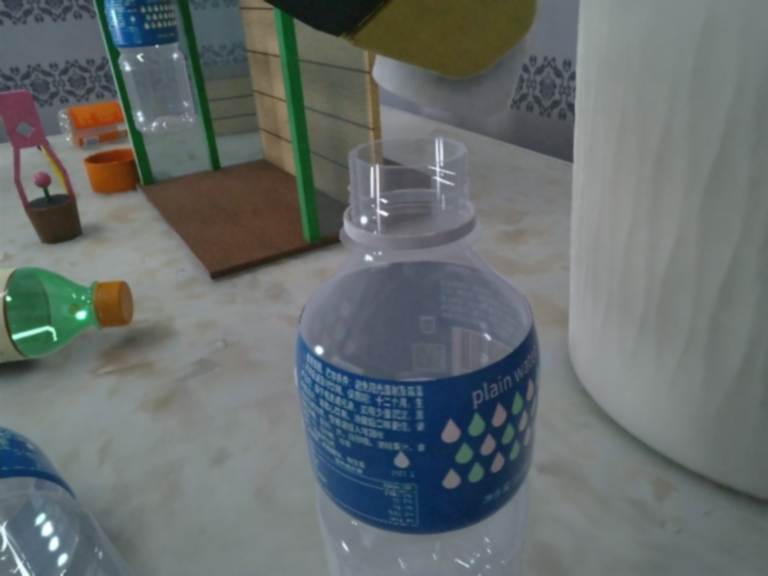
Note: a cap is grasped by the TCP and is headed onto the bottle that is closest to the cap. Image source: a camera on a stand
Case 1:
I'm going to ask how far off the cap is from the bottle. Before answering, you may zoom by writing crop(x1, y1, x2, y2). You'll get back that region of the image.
crop(280, 0, 600, 320)
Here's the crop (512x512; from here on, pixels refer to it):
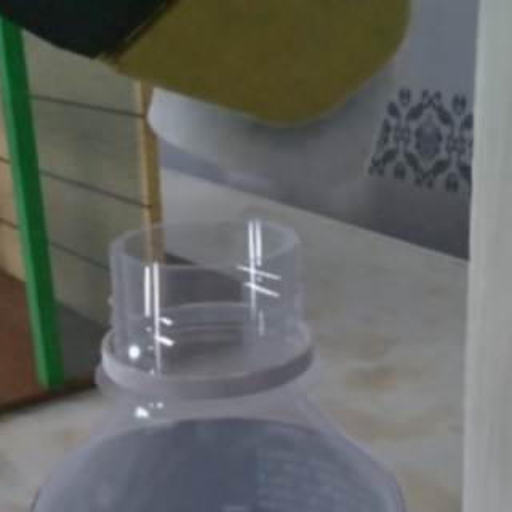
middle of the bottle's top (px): [202, 241]
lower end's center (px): [258, 143]
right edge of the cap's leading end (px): [366, 167]
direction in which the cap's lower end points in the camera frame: [-0.20, 0.80, 0.56]
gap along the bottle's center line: 11.4 mm
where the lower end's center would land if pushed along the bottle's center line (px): [259, 226]

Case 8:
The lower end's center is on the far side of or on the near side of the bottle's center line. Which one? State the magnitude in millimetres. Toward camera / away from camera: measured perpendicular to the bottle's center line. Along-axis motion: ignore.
6.6 mm to the far side

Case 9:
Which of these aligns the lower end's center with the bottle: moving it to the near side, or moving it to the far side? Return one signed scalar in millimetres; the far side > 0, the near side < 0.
-6.6

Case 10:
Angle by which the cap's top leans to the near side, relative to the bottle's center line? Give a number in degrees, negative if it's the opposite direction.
+6.0

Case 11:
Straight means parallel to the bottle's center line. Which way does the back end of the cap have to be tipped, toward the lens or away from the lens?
Away from the lens

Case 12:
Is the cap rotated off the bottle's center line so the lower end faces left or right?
left

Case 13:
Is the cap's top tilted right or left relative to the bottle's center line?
right

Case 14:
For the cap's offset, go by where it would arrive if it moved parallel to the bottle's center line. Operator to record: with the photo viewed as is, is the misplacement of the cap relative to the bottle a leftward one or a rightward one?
Rightward
